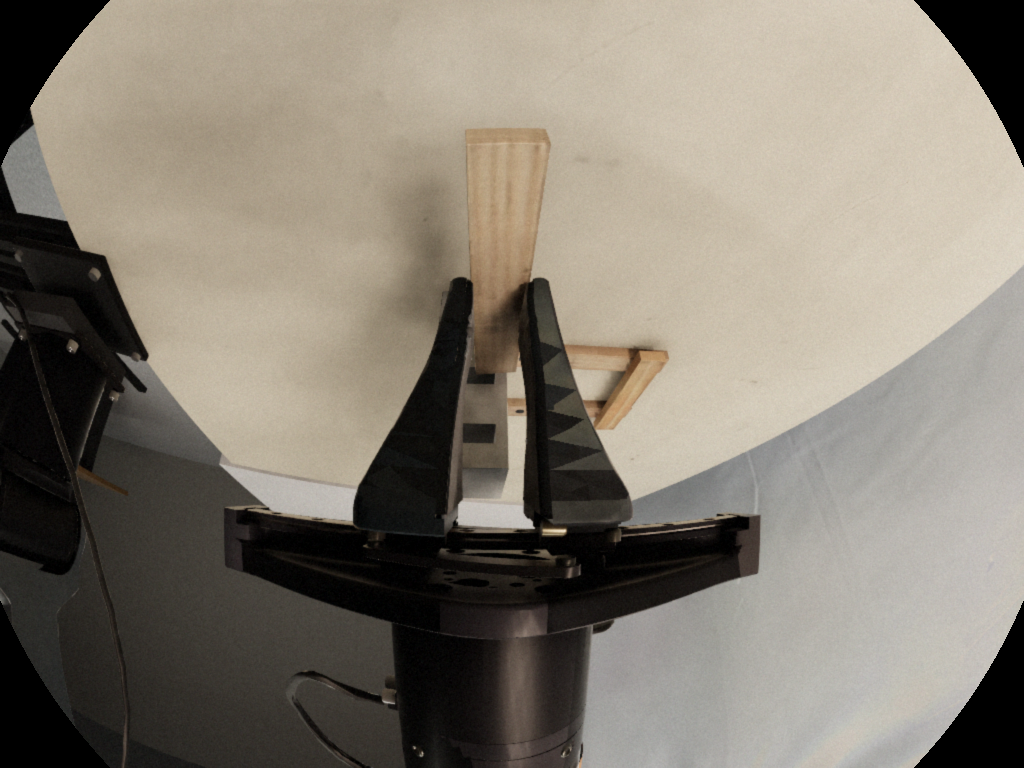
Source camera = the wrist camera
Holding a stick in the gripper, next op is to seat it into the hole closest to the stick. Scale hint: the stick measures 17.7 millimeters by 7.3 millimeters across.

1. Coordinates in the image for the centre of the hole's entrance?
(474, 375)
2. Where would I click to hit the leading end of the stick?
(495, 366)
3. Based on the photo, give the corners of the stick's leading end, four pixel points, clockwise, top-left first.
(474, 360), (514, 357), (516, 372), (475, 375)
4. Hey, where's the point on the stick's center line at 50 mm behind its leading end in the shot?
(498, 297)
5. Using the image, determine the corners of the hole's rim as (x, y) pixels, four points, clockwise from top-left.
(453, 366), (495, 367), (495, 384), (452, 383)
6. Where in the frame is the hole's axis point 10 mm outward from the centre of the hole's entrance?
(474, 363)
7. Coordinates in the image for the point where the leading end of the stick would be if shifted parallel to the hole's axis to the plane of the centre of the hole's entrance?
(495, 370)
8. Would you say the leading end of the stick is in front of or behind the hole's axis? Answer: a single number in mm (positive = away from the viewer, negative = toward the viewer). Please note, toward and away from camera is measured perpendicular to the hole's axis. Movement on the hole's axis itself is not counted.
3.0
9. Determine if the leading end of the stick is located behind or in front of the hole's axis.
Behind
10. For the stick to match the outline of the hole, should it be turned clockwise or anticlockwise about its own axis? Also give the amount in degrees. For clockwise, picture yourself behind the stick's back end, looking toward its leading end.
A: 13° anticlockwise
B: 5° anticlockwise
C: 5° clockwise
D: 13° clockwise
C
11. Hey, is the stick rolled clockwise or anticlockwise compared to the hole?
Anticlockwise
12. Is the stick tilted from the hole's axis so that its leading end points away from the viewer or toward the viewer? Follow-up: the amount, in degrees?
Away, 6°
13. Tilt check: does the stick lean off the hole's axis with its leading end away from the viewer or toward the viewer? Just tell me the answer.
Away
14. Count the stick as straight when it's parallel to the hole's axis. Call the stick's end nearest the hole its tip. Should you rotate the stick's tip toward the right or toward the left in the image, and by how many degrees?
Toward the left, 2°
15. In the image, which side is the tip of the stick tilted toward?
Right
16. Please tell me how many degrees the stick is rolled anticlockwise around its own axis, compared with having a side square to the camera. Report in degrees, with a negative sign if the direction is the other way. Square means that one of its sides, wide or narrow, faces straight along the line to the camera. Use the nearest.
7
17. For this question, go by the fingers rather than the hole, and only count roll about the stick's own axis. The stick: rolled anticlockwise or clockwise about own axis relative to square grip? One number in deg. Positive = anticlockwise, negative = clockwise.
6
